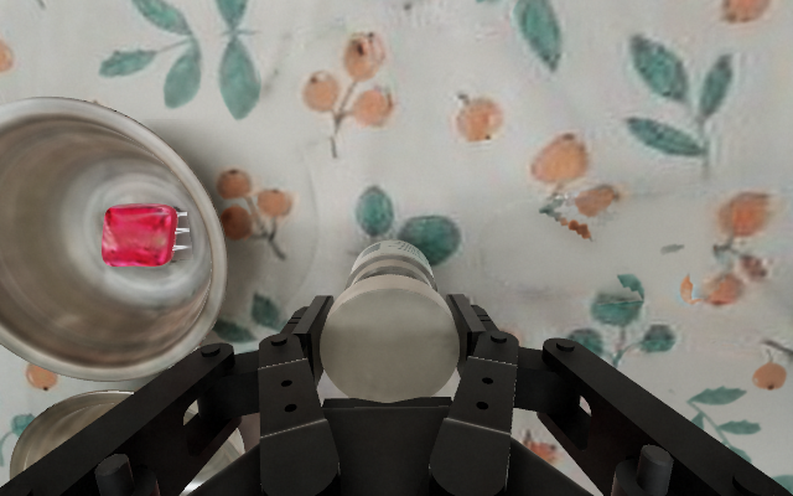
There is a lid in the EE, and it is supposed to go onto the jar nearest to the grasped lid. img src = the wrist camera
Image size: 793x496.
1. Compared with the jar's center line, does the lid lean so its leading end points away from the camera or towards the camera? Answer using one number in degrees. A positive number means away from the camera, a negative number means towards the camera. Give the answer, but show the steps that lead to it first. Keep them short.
Leading end at (390, 334)
10 mm back along its center line: (389, 348)
If it were straight, that would be at (389, 347)
The difference has a component of 2.0 px away from the camera
At about 2.47 px/mm, that's 2.0 / 2.47 = 0.8 mm
Its rear end leans asin(0.8 / 10) = 5° that way, so its leading end points towards the camera
=> -5
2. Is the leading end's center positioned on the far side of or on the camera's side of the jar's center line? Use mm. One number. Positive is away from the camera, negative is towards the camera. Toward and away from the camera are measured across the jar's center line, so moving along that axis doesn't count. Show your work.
Leading end at (390, 334), jar at (390, 309)
Gap along the axis ≈ 28.4 mm
Pushed straight on, it lands at (391, 305)
Its miss has a component of 3.3 px towards the camera
Scale that way ≈ 1.98 px/mm
Offset = 3.3 / 1.98 = 1.7 mm
=> -1.7
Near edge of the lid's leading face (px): (392, 274)
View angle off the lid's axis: 32°
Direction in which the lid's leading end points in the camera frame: [-0.01, -0.31, 0.95]
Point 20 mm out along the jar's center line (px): (390, 328)
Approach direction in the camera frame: [0.00, -0.23, 0.97]
